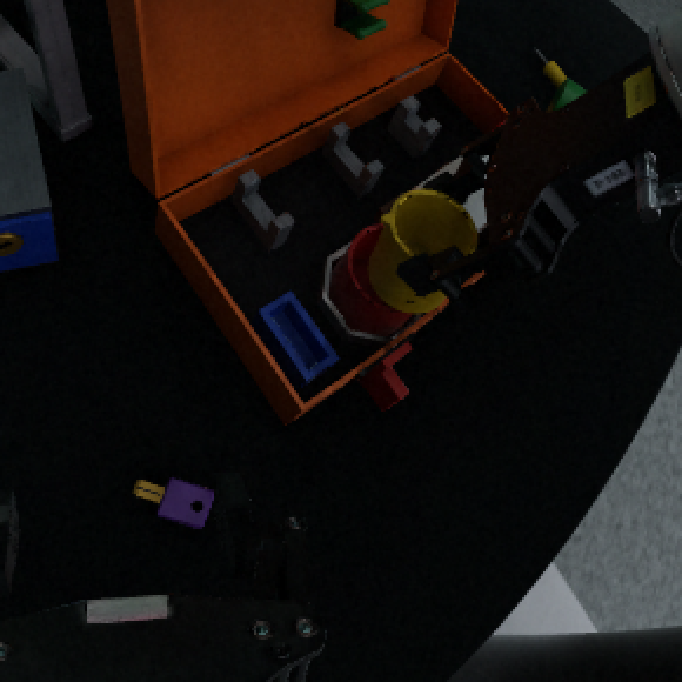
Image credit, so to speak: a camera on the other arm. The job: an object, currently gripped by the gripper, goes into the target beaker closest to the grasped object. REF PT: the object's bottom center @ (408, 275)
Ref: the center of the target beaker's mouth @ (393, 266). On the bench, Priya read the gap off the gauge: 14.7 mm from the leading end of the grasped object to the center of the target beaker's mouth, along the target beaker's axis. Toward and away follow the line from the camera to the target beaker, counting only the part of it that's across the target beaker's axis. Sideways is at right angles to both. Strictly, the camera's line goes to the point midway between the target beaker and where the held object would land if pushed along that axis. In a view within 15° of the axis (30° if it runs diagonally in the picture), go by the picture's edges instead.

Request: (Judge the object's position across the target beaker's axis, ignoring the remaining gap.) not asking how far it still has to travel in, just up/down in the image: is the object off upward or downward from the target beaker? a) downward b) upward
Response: a
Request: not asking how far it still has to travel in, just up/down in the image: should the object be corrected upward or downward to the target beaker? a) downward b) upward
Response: b
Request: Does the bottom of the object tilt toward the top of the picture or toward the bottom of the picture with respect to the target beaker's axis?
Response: down
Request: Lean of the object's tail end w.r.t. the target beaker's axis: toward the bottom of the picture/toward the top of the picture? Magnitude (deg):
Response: up, 8°
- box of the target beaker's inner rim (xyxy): [352, 227, 431, 307]
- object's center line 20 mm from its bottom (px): (420, 254)
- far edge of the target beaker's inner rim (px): (415, 240)
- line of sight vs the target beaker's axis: 36°
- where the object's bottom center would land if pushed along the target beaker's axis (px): (398, 286)
